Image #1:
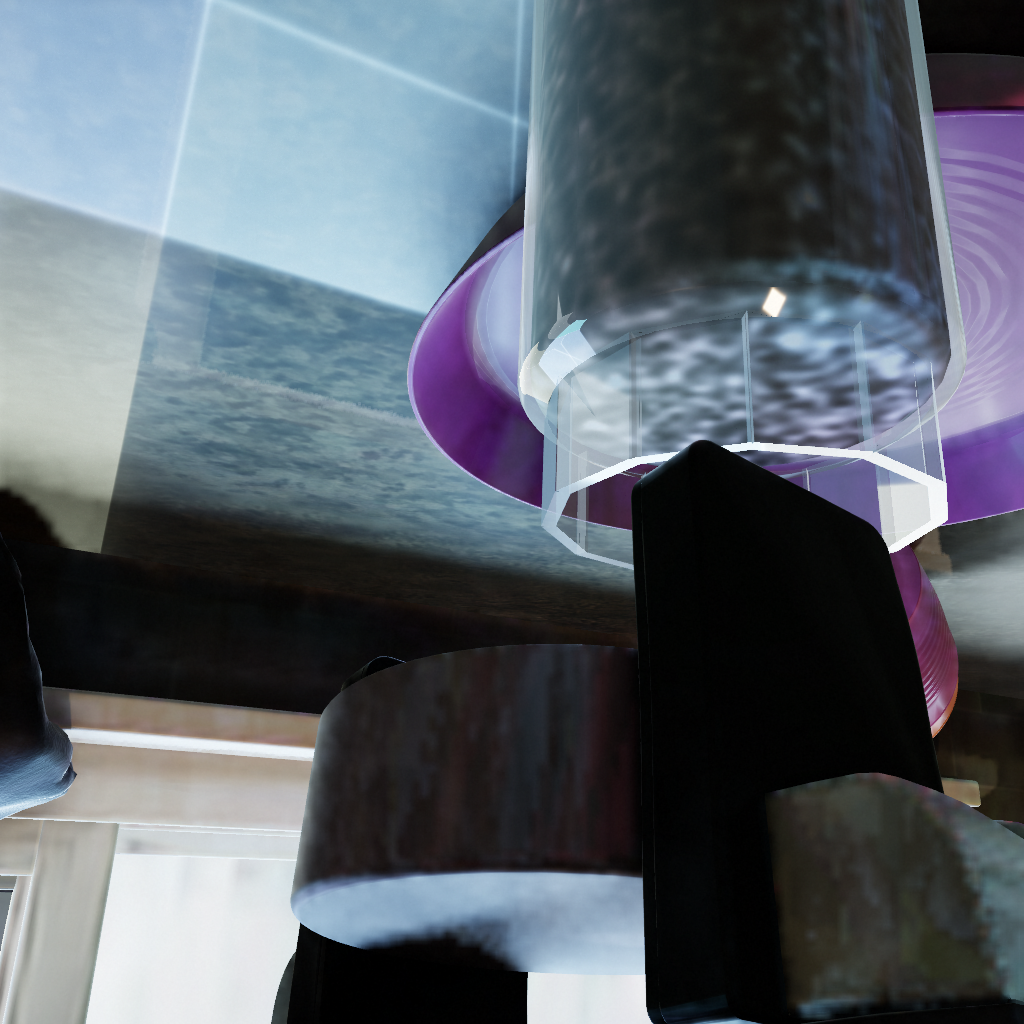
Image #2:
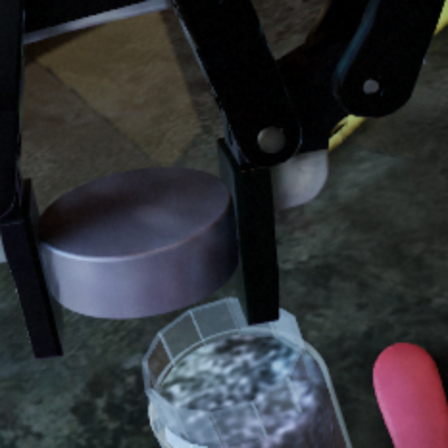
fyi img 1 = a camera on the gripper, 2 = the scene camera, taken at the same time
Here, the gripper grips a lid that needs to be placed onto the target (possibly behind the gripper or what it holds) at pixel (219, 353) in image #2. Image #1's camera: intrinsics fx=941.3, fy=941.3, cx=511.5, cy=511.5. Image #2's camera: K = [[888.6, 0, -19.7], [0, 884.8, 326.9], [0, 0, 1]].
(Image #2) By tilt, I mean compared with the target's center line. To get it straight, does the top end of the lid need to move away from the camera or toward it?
Toward
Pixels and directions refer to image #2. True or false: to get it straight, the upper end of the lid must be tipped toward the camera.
True
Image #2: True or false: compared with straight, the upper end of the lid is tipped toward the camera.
False
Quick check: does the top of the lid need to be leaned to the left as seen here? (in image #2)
Yes.
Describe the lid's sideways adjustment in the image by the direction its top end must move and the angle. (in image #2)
Left, 12°
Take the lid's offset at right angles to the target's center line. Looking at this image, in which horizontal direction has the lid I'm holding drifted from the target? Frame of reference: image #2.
To the left.
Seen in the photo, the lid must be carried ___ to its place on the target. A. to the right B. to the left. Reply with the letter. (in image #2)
A
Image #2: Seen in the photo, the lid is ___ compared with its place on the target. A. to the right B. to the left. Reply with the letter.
B
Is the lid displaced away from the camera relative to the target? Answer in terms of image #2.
Yes
